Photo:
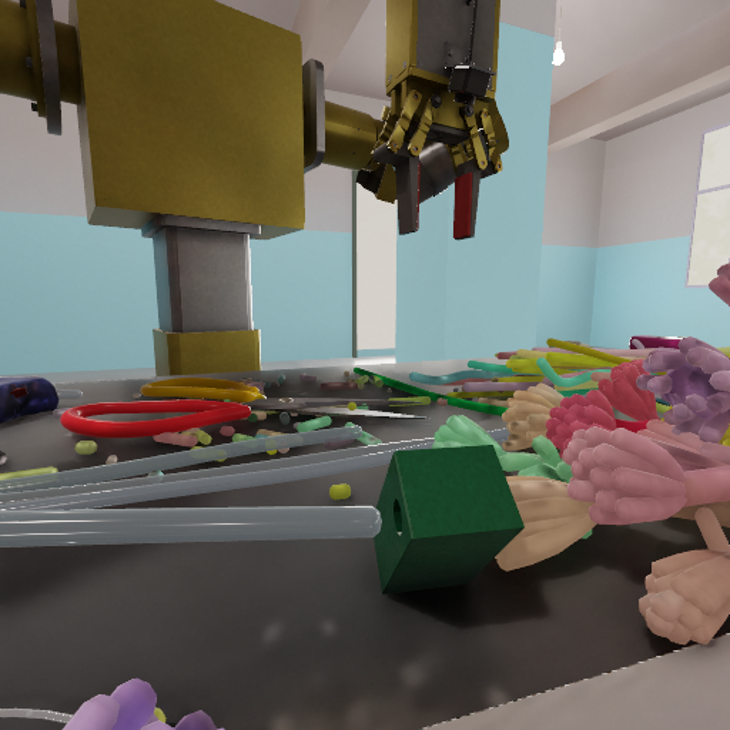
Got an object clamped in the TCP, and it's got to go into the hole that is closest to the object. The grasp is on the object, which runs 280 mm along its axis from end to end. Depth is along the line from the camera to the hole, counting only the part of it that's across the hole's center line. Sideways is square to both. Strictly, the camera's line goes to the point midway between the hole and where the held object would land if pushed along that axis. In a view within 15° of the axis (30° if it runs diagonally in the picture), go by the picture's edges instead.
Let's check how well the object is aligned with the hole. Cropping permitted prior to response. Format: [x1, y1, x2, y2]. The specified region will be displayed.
[260, 420, 460, 620]
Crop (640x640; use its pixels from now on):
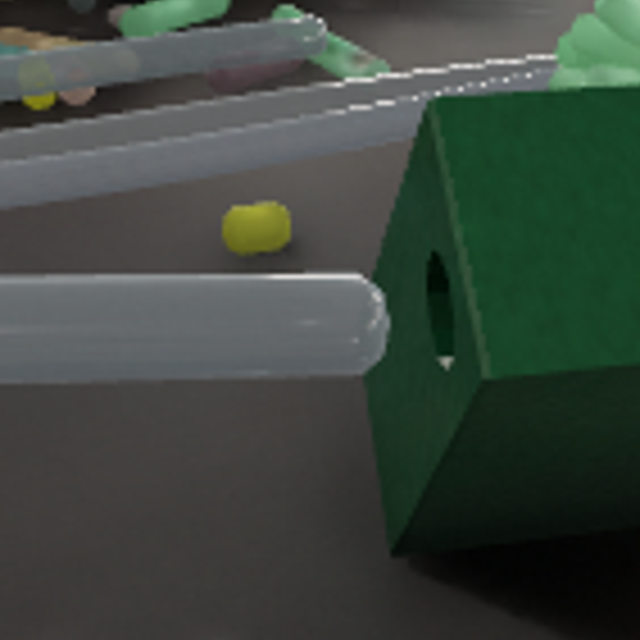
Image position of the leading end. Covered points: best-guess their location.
[388, 322]
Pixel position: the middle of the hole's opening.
[440, 308]
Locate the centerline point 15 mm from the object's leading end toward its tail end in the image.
[183, 327]
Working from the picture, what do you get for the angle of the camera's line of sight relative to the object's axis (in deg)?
78
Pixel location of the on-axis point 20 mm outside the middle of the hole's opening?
[165, 333]
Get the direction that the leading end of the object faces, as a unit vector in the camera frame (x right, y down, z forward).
[0.98, 0.04, 0.17]
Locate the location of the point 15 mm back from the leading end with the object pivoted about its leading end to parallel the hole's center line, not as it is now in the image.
[182, 342]
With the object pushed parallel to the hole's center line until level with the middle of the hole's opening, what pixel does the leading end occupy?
[439, 318]
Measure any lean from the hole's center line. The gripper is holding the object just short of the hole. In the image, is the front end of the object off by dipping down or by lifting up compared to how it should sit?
down
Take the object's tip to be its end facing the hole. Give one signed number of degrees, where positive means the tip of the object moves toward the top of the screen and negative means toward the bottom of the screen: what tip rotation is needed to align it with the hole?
4
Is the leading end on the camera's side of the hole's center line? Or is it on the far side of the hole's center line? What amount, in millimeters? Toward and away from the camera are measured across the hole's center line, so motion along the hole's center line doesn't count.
1 mm to the far side
